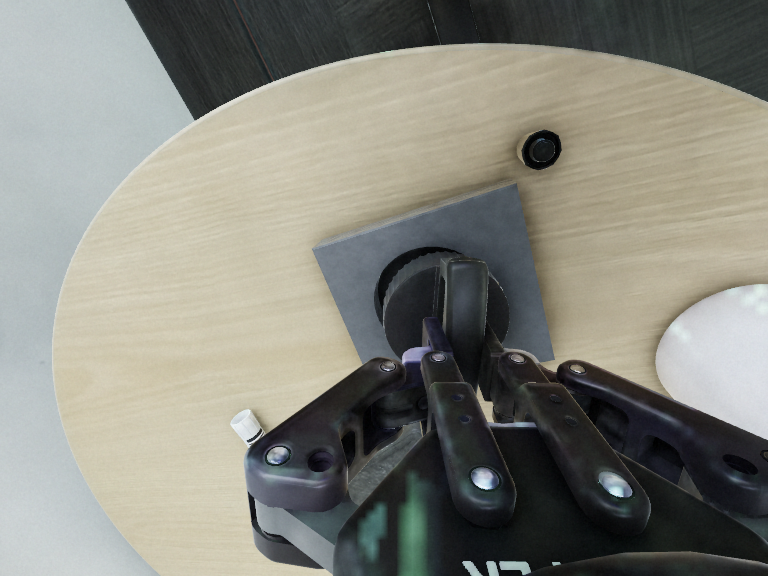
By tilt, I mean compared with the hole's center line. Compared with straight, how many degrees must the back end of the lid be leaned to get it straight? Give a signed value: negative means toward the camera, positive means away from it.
+2°
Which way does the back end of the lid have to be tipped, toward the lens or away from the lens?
Away from the lens
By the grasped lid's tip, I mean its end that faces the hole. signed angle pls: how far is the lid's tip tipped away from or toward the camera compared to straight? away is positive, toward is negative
+2°
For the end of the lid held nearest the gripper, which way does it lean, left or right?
right
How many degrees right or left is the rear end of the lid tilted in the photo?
9° right.
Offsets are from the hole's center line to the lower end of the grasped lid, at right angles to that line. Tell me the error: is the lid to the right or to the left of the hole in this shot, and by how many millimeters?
To the right, 5 millimeters
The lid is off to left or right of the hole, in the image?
Right
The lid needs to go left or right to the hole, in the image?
Left
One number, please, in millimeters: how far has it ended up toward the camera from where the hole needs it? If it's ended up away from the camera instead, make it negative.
+2 mm
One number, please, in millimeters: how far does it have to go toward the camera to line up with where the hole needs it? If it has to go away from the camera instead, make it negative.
-2 mm
